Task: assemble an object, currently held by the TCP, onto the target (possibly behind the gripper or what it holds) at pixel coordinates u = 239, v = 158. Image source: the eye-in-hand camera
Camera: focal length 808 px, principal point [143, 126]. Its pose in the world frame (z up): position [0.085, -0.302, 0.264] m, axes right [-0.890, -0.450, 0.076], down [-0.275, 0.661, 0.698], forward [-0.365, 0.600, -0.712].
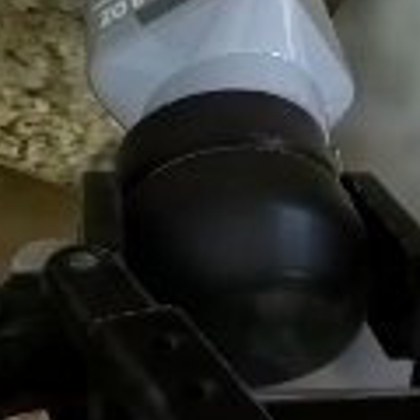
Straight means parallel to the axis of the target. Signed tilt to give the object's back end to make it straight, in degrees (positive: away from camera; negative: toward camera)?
-2°
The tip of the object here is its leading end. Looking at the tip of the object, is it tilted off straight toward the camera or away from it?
Toward
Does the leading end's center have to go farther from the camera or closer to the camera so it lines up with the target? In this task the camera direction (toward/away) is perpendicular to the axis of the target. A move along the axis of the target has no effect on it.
Farther
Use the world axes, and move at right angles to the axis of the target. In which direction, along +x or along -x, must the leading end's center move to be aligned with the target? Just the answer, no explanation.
-x
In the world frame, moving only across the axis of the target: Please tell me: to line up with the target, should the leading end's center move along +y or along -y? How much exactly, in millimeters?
0.1 mm -y
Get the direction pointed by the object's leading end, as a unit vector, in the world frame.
[0.01, -0.05, -1.00]
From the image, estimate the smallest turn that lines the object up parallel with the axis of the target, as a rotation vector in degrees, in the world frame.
[3, 0, 0]
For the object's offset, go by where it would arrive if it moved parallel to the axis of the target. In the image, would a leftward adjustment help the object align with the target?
No
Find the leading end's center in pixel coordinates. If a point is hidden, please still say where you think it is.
[219, 164]
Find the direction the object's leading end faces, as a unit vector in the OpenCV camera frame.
[-0.06, -0.73, 0.68]
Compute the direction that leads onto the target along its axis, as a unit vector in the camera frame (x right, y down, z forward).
[-0.08, -0.70, 0.71]
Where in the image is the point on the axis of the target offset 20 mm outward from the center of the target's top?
[254, 228]
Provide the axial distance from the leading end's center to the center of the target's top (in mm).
3.6
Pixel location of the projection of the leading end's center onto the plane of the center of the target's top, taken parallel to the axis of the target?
[217, 152]
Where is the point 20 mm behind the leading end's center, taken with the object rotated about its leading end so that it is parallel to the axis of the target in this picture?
[234, 236]
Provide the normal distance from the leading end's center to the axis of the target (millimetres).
5.7
